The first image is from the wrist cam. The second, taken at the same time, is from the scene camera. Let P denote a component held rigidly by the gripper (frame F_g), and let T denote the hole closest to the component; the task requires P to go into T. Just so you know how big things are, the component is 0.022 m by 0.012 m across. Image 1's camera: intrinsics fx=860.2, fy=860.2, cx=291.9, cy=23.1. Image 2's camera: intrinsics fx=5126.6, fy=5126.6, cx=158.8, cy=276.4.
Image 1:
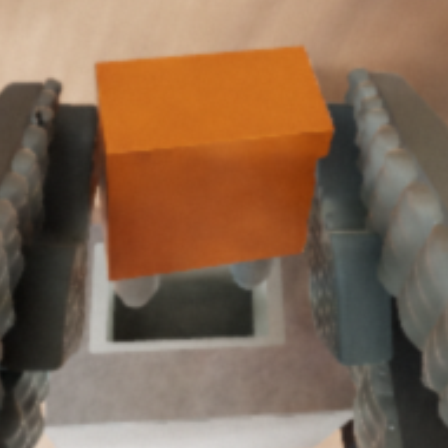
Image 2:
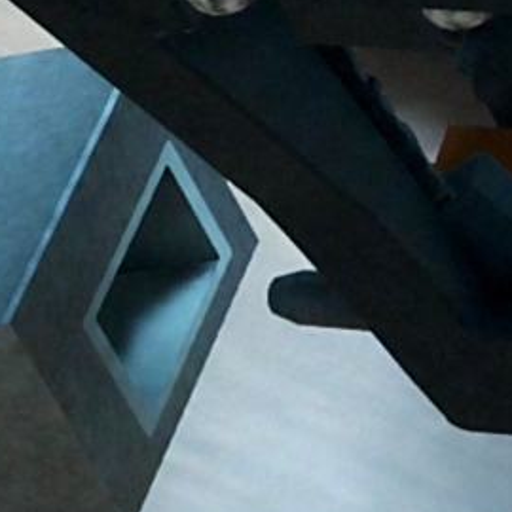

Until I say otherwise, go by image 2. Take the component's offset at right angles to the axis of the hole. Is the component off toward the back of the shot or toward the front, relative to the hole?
Toward the front

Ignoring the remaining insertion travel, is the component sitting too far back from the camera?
No.

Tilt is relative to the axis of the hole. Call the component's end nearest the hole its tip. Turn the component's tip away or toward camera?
away

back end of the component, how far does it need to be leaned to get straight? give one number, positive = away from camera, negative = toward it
-8°

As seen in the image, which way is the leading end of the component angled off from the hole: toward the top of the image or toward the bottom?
top

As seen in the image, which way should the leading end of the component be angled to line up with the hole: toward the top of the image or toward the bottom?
bottom

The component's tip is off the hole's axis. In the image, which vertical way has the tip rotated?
Up

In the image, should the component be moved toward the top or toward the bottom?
Bottom

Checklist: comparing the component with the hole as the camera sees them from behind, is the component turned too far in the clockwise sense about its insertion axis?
No

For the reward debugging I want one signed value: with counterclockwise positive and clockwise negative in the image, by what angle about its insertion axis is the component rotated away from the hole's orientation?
8°

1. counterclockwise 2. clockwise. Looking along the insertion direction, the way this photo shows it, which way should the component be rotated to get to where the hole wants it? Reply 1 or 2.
2
